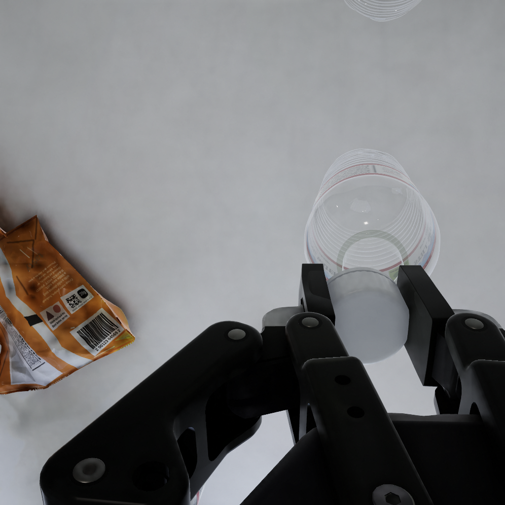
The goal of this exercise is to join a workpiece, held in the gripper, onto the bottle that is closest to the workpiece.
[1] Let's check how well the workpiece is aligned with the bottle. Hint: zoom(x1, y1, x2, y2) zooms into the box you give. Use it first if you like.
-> zoom(260, 210, 430, 380)
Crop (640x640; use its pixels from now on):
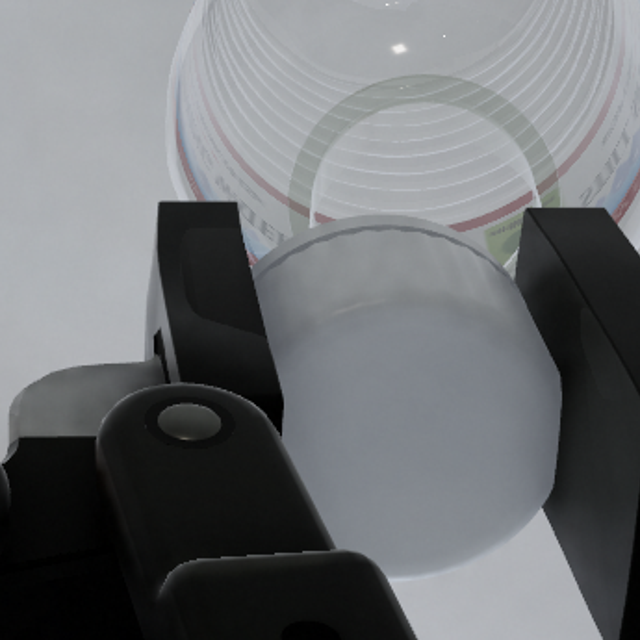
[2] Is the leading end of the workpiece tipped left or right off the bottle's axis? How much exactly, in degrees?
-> Left, 8°
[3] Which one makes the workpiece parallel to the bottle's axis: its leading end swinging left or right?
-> Right
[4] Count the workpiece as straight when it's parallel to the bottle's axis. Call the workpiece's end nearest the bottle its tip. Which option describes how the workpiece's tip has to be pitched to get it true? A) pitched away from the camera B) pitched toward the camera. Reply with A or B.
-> A
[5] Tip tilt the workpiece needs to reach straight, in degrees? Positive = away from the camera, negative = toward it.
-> +6°
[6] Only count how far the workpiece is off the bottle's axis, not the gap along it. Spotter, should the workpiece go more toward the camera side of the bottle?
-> No
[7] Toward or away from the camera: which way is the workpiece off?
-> Toward the camera
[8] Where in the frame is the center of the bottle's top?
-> (422, 206)
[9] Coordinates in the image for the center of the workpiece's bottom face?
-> (370, 359)
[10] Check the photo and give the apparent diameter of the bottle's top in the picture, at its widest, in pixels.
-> 274 px
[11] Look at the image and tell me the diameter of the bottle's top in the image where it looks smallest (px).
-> 251 px
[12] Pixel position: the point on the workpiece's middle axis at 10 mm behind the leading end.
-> (390, 415)
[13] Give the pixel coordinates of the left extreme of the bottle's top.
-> (286, 216)
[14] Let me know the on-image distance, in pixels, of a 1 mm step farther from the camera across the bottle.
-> 8.6
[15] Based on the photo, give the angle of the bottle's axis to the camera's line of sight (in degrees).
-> 18°
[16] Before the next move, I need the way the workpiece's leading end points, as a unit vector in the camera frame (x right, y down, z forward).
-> [0.03, -0.37, 0.93]
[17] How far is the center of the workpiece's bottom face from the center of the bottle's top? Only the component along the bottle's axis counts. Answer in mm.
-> 46.2 mm
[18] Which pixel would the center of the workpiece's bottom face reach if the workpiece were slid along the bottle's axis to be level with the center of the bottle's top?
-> (365, 197)
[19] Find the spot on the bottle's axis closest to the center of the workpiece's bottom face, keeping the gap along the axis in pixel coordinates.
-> (442, 372)
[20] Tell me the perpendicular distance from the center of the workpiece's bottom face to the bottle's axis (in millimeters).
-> 6.3 mm
